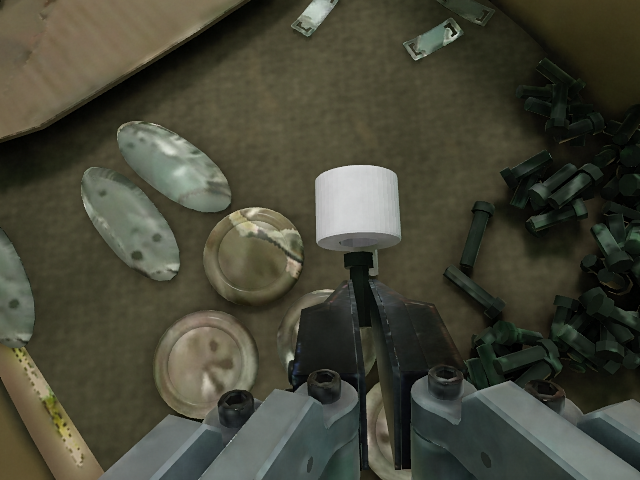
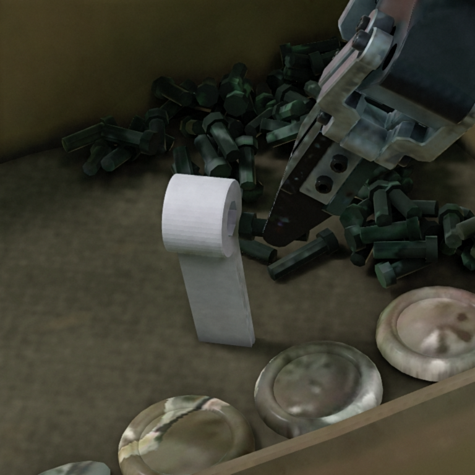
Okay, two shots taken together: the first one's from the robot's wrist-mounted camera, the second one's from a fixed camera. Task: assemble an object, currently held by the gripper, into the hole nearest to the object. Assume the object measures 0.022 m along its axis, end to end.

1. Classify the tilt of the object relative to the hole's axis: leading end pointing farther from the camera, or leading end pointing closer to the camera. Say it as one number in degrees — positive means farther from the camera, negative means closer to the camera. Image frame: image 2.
-0.7
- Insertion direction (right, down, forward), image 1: [-0.02, -0.97, 0.24]
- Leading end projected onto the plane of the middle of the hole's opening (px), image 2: [232, 224]
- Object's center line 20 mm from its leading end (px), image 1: [362, 322]
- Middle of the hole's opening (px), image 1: [358, 242]
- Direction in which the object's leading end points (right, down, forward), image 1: [-0.03, -0.97, 0.23]
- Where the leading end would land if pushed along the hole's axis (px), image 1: [358, 244]
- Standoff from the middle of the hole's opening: 3.0 mm
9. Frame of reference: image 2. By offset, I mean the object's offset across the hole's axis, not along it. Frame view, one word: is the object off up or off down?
down
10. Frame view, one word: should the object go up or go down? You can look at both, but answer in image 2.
up
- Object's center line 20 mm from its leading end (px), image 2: [303, 232]
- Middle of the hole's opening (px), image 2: [231, 218]
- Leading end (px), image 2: [241, 225]
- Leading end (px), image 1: [358, 254]
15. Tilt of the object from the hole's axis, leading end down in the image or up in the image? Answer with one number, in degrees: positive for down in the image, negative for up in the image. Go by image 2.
0.1
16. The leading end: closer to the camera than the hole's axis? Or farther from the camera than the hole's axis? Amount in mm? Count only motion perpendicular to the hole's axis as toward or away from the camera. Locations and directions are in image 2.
Farther, 1.7 mm
